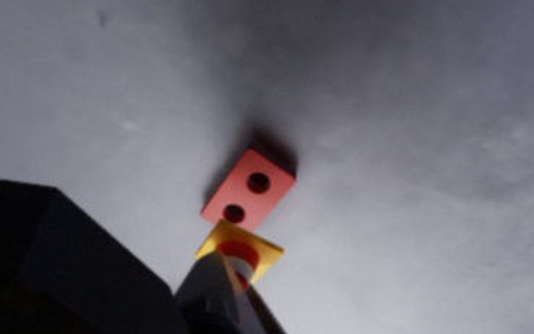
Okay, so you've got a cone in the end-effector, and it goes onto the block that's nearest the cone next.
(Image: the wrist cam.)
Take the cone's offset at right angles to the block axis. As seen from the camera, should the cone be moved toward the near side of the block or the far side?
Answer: near
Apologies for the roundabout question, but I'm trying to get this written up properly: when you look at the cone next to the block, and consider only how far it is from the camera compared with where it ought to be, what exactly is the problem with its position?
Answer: It's too far from the camera
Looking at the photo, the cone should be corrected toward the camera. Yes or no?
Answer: Yes
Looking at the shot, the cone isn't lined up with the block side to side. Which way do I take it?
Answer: Left
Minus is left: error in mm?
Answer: 3.0 mm
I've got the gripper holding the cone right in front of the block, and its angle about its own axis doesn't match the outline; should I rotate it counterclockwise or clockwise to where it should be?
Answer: Rotate it 4° clockwise.
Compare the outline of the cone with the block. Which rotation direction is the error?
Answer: Counterclockwise
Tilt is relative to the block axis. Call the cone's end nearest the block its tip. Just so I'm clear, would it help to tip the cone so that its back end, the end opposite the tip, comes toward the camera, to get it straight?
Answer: Yes
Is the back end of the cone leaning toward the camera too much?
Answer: No
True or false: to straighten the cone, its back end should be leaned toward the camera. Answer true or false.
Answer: true
